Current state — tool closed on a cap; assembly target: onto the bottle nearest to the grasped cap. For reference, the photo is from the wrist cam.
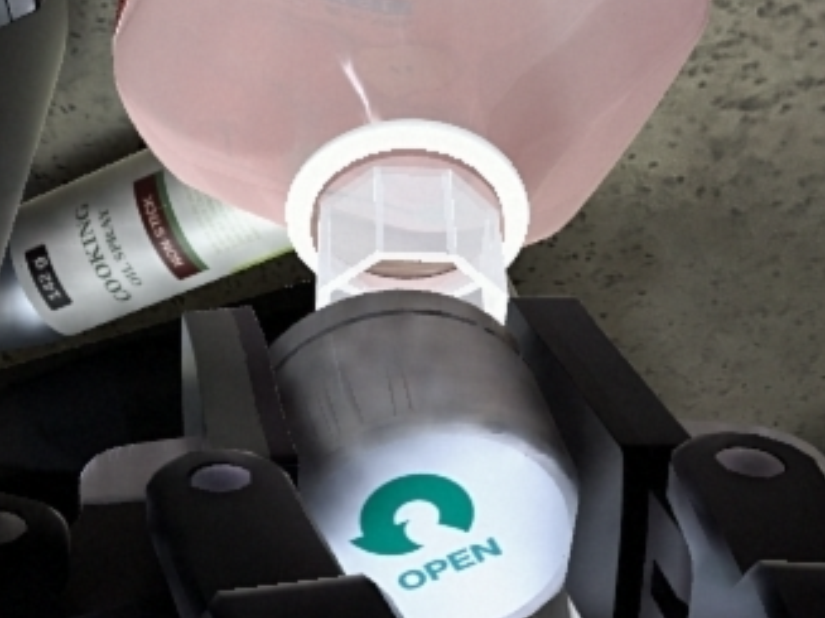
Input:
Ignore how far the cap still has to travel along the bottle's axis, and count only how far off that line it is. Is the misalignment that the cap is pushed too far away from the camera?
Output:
No

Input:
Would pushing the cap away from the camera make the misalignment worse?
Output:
No

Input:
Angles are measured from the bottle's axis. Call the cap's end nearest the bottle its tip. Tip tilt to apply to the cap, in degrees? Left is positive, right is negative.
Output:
-9°

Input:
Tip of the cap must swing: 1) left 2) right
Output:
2

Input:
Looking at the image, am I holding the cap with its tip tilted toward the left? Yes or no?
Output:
Yes

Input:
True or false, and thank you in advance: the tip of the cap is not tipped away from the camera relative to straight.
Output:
False

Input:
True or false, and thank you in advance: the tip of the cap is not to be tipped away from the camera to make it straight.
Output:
True

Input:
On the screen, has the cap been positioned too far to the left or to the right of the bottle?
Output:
It has been positioned too far to the left.

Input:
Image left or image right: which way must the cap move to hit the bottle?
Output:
Image right

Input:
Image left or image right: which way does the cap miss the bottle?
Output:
Image left
